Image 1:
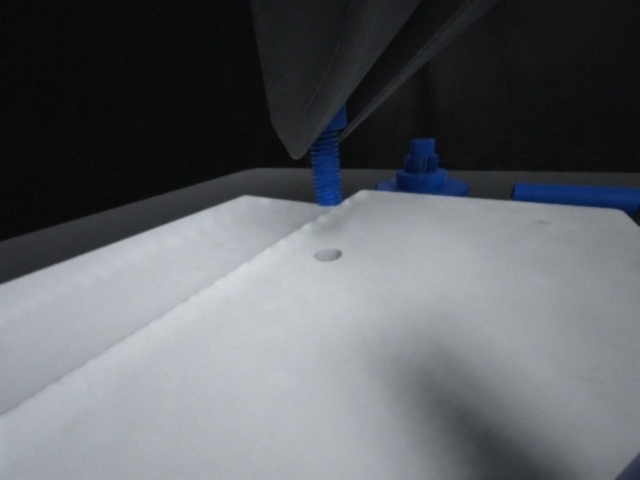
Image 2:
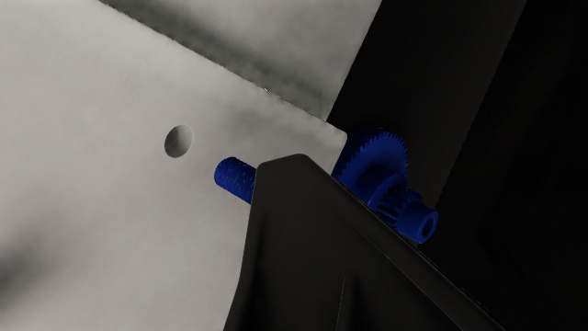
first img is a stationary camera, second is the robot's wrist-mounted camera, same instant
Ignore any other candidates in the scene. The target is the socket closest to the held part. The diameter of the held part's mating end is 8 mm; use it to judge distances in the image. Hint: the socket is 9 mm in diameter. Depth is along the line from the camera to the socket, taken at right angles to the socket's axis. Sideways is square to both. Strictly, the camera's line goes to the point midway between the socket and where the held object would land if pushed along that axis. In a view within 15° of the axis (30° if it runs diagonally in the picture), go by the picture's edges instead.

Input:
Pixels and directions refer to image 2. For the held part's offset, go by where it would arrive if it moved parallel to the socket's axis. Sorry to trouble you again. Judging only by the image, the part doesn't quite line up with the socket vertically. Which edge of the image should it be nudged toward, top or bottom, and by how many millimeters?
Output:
Top, 1 mm
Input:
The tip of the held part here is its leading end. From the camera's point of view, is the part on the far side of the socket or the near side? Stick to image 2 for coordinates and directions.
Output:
The far side
